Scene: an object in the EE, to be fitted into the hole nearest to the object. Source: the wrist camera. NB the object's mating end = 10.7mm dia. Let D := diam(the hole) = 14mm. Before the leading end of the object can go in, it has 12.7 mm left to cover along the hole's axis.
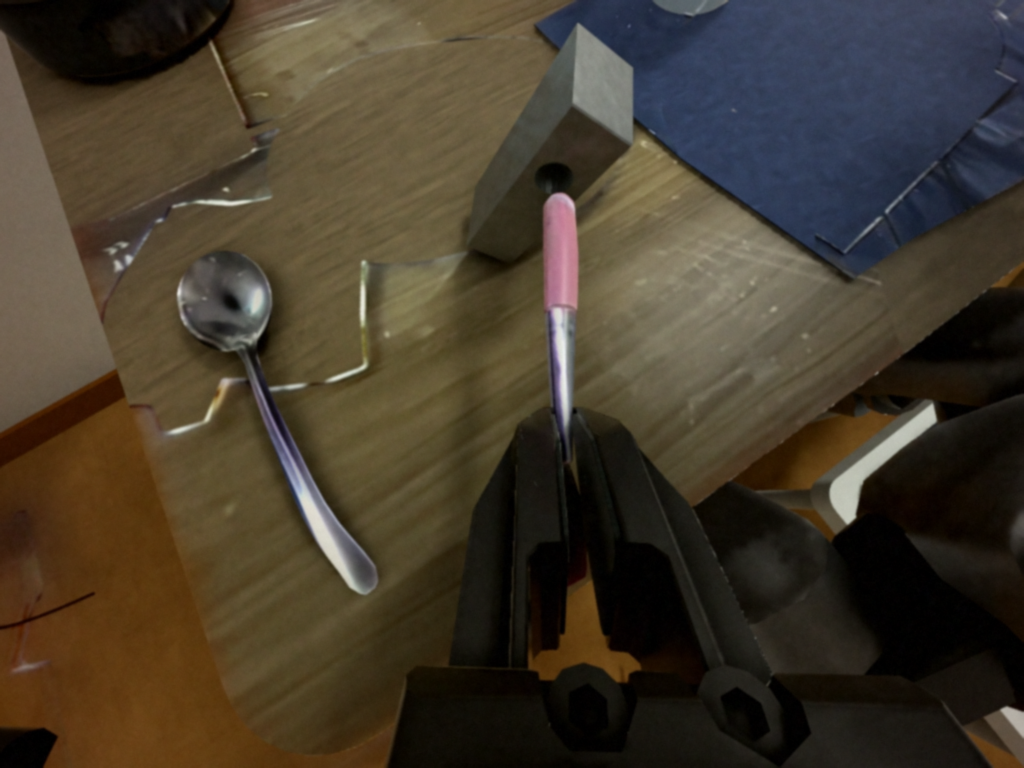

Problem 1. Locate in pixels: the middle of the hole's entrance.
(553, 178)
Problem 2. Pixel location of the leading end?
(558, 198)
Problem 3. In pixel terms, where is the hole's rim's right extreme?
(573, 179)
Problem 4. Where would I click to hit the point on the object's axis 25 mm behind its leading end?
(559, 261)
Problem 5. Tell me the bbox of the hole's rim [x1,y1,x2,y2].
[534, 162, 573, 193]
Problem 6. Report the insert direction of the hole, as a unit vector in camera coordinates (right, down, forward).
[0.09, -0.95, 0.29]
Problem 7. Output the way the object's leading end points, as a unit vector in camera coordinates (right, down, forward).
[0.03, -0.95, 0.30]
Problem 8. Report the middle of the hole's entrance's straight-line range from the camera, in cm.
15.6 cm
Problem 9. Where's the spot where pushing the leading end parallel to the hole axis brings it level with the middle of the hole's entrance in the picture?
(560, 169)
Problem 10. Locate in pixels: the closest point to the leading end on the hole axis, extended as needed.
(551, 207)
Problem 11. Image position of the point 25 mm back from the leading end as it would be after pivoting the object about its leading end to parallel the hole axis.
(554, 261)
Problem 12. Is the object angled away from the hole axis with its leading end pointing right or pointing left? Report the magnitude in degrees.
left, 4°
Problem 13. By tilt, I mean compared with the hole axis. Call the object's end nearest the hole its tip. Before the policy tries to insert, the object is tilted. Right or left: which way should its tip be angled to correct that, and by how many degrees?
Right, 4 degrees
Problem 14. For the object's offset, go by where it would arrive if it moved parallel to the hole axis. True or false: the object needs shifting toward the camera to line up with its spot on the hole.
False
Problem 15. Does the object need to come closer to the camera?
No.
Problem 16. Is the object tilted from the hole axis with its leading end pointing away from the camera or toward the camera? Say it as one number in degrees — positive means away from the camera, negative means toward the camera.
+1
